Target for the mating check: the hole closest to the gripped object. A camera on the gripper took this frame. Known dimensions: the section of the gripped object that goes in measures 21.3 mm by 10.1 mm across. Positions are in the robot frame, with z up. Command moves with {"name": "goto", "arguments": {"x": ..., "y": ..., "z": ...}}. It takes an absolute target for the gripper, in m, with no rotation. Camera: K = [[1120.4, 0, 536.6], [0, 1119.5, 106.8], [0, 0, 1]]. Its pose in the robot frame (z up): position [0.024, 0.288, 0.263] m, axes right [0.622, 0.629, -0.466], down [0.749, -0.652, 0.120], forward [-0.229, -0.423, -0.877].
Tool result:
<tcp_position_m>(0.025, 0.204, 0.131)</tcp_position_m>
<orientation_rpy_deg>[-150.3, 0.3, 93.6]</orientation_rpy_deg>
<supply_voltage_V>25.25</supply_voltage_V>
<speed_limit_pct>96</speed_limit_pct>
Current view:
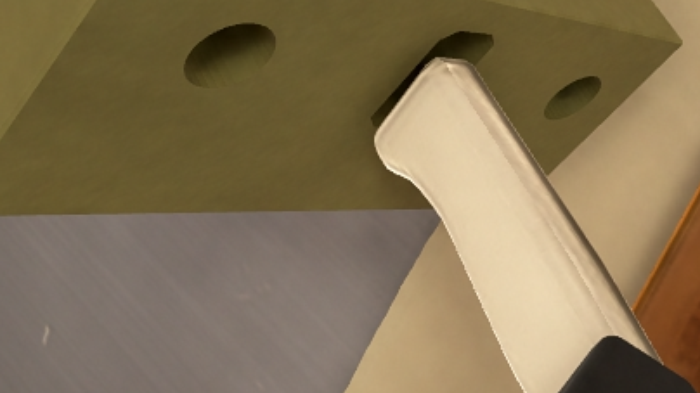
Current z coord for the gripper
0.131
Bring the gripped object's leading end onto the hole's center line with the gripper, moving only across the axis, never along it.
{"name": "goto", "arguments": {"x": 0.026, "y": 0.206, "z": 0.128}}
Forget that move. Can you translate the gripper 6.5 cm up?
{"name": "goto", "arguments": {"x": 0.025, "y": 0.204, "z": 0.196}}
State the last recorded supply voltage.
25.25 V
